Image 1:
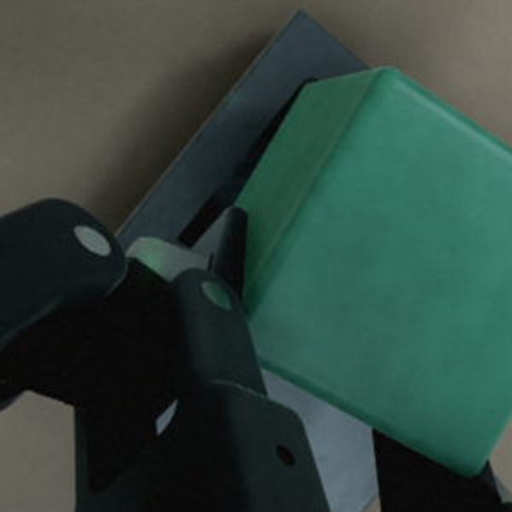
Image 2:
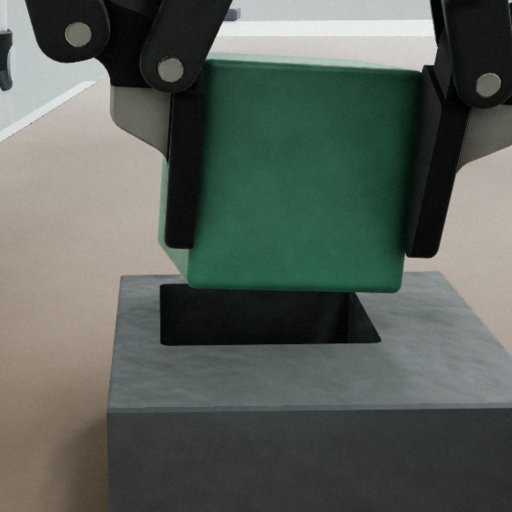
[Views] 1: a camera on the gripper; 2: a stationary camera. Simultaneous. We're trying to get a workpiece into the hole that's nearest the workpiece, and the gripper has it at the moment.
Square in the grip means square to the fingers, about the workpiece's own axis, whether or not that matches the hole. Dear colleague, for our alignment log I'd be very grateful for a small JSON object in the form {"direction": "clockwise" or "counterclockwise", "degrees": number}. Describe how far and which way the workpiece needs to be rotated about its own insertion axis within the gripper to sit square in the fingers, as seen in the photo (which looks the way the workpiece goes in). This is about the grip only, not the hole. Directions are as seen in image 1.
{"direction": "clockwise", "degrees": 7}
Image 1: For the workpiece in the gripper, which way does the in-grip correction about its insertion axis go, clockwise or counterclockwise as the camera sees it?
clockwise
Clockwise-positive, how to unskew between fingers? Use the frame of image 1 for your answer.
+7°
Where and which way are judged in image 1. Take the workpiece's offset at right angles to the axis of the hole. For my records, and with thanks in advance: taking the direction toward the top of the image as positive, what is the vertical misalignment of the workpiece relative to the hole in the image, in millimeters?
-0.9 mm
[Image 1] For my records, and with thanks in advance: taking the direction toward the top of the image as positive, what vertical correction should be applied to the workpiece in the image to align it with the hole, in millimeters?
+0.9 mm
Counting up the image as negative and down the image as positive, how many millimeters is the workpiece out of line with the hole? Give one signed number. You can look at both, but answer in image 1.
+0.9 mm
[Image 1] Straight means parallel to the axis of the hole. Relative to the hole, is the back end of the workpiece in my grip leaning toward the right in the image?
Yes
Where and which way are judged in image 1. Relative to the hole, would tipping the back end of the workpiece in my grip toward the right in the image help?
No
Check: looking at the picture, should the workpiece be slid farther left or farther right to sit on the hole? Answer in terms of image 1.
Farther left
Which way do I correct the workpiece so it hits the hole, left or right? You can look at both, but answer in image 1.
left
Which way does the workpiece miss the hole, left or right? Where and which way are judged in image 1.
right
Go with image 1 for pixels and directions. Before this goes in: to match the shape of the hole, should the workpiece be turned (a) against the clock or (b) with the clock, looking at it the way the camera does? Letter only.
b
